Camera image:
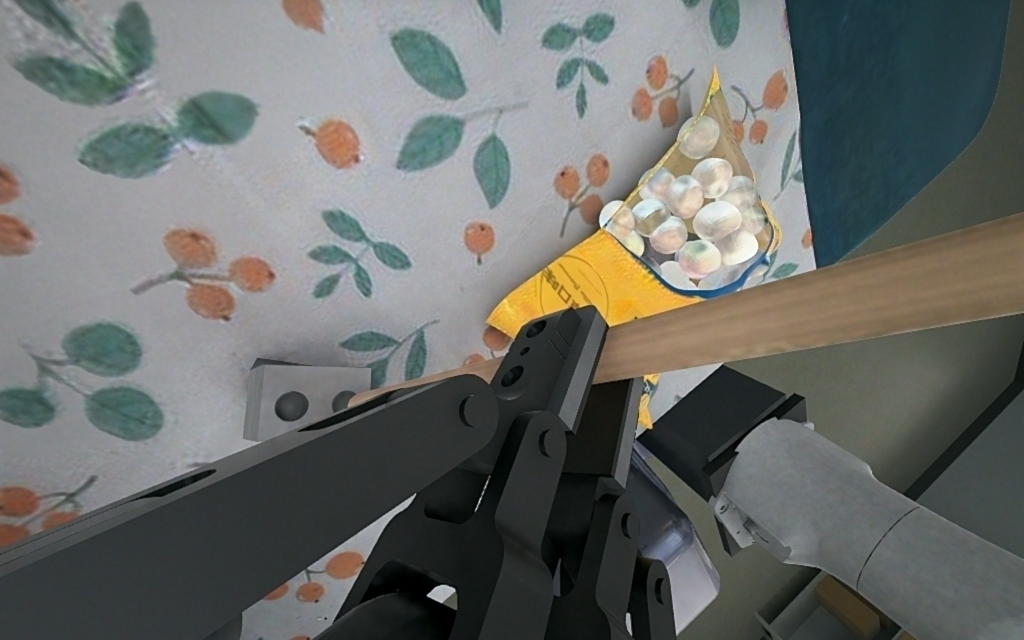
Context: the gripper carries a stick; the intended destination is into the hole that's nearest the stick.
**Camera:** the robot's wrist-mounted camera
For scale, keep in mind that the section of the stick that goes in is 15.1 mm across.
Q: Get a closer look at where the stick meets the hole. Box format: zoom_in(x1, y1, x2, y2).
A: zoom_in(300, 360, 400, 460)
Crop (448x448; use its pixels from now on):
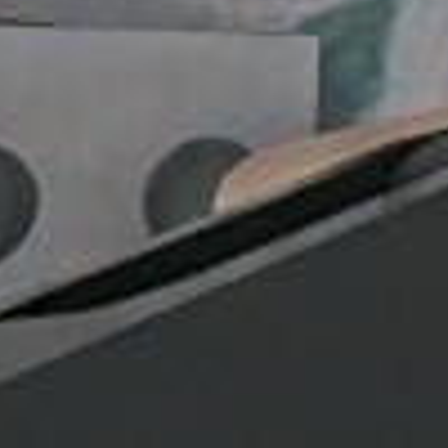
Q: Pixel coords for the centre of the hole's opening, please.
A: (207, 197)
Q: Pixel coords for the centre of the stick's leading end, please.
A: (272, 211)
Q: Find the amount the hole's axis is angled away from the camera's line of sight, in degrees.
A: 20.9
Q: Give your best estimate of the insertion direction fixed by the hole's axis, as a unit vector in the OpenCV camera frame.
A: [-0.70, 0.18, 0.69]
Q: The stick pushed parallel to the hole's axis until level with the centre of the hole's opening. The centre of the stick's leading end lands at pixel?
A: (222, 213)
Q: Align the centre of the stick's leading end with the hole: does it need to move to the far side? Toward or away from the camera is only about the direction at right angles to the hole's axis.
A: No
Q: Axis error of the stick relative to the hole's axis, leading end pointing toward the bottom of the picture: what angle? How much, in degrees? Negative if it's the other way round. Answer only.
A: 4.4
